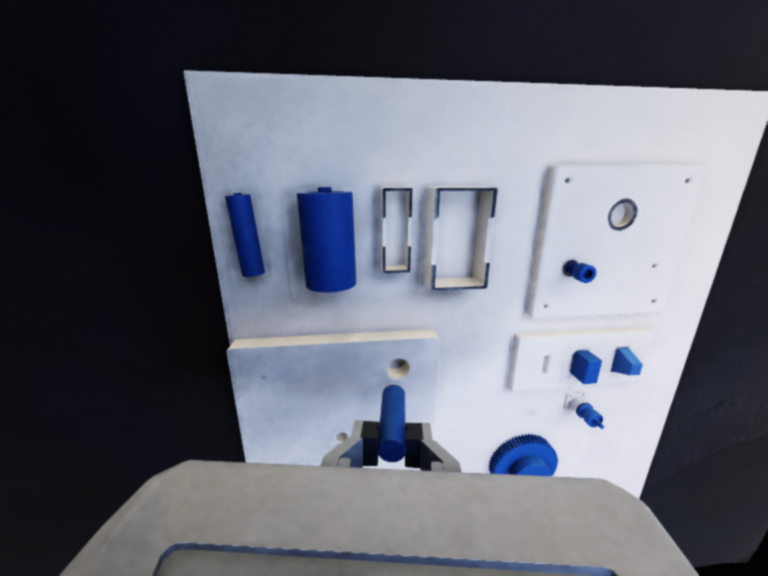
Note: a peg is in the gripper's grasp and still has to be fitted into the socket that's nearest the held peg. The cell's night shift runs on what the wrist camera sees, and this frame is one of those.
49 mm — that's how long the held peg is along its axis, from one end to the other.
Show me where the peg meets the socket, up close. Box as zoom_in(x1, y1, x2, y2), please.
zoom_in(330, 350, 460, 480)
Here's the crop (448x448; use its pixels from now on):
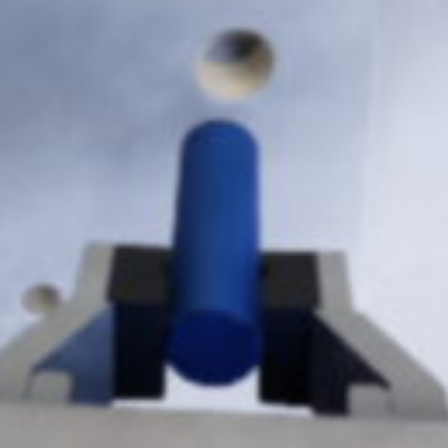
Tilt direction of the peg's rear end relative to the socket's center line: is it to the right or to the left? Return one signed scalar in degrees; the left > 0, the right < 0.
10
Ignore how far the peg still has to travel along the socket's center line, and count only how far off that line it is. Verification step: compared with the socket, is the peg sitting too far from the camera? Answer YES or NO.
YES
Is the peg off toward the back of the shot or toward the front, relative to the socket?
Toward the back
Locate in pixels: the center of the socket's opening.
(234, 65)
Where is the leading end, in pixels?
(219, 151)
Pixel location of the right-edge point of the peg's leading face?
(258, 145)
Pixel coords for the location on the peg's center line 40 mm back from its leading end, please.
(213, 306)
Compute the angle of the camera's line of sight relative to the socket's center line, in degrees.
34 degrees
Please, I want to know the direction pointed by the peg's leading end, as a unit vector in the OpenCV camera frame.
[0.05, -0.33, 0.94]
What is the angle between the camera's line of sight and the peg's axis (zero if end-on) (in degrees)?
37 degrees
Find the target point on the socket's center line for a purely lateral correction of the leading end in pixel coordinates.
(251, 125)
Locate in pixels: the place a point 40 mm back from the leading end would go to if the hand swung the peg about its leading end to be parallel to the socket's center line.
(255, 303)
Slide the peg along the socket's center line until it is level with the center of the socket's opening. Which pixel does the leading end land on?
(205, 89)
